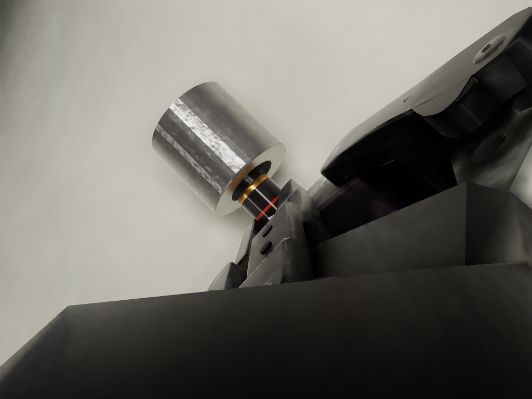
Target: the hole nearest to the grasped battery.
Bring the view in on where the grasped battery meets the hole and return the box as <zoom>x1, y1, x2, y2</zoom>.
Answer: <zoom>180, 140, 280, 240</zoom>
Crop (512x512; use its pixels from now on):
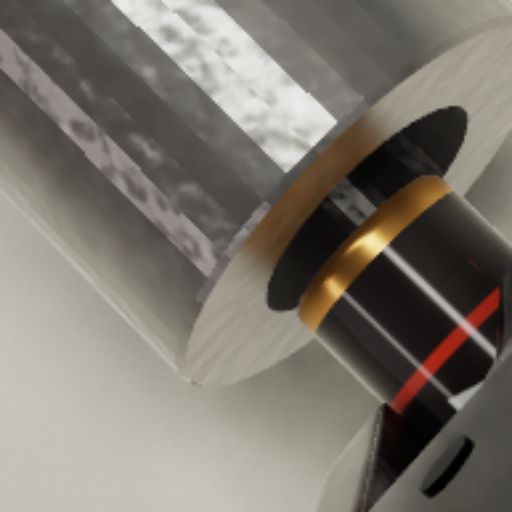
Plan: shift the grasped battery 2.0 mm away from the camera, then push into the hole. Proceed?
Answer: No. Swing the grasped battery's tail end 7.5° towards the camera, pivoting on its leading end. Then make that move, and slide it straight in.
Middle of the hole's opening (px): (368, 210)
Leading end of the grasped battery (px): (361, 240)
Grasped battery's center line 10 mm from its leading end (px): (465, 341)
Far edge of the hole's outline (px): (393, 236)
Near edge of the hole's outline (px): (340, 181)
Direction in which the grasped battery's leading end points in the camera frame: [-0.71, -0.69, 0.10]
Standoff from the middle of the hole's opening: 1.7 mm
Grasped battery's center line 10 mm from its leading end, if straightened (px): (462, 340)
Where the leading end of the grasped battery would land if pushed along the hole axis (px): (344, 223)
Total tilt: 7.5°
